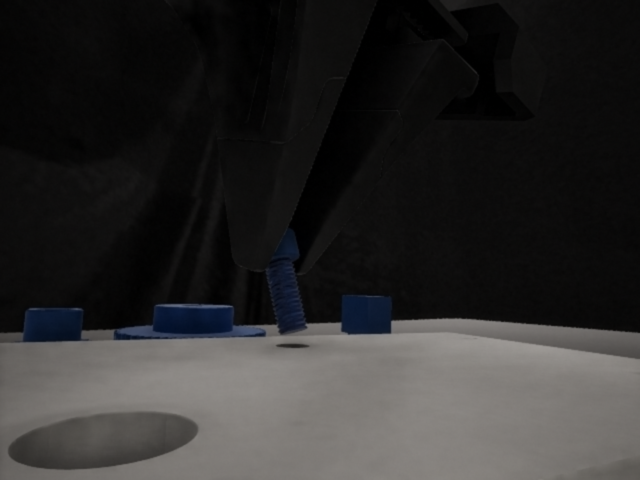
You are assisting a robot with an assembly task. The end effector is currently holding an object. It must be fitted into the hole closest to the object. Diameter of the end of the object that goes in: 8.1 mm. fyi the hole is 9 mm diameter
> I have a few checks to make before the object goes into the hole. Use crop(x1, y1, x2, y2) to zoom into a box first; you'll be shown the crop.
crop(210, 240, 380, 410)
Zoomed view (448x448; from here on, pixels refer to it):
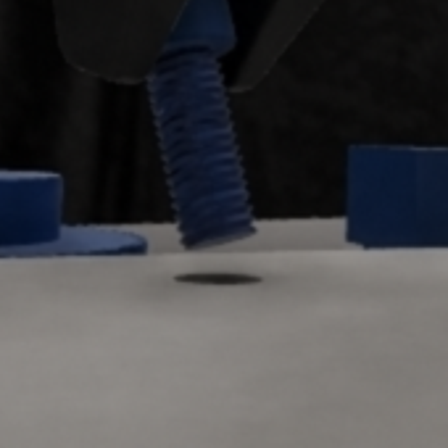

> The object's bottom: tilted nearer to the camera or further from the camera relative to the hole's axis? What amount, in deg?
nearer, 11°

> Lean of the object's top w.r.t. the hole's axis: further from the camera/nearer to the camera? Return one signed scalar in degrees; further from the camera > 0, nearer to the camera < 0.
+11

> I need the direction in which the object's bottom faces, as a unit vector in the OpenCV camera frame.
[0.23, 0.93, -0.29]

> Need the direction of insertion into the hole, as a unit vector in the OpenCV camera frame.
[-0.02, 0.99, -0.12]

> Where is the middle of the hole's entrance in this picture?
[218, 278]

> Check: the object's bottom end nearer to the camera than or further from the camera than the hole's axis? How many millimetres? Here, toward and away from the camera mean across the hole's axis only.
further, 0.5 mm

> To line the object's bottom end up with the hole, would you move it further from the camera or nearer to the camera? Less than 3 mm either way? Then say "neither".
neither

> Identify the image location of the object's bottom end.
[219, 241]

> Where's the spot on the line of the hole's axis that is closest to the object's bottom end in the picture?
[219, 242]

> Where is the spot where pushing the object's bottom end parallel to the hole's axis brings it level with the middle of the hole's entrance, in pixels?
[218, 277]

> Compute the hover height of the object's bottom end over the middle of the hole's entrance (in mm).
3.6 mm

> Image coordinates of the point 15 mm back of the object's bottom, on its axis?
[190, 102]

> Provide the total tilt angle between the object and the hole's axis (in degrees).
18°
